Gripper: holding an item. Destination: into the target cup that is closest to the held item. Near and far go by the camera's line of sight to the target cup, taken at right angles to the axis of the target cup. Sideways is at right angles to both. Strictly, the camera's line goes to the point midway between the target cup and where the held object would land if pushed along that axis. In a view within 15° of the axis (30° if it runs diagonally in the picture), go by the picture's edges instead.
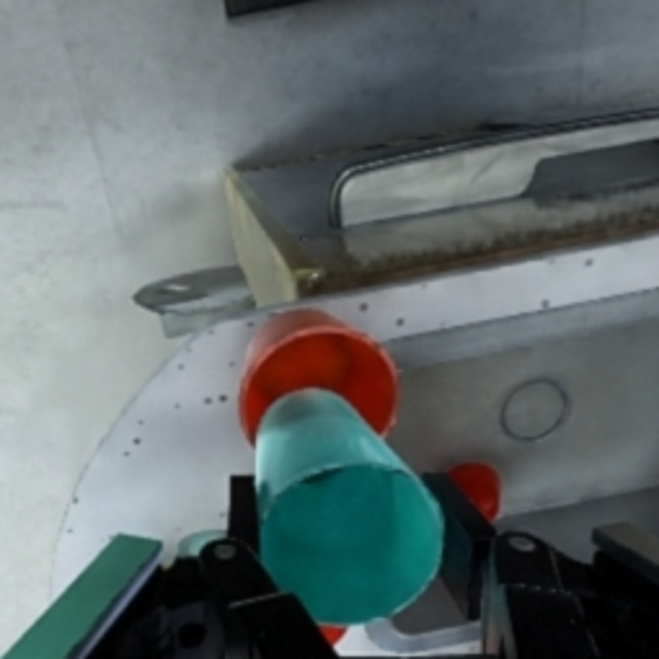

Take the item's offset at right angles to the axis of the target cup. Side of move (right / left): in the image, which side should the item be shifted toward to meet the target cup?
Right
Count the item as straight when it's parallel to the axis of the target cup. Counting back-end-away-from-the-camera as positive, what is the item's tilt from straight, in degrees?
-5 degrees
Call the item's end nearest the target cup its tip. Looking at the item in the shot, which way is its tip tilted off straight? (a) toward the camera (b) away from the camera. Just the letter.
b
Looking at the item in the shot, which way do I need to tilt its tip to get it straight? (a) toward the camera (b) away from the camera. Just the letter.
a
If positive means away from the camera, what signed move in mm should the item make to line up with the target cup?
-7.1 mm
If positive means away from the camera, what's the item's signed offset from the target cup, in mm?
+7.1 mm
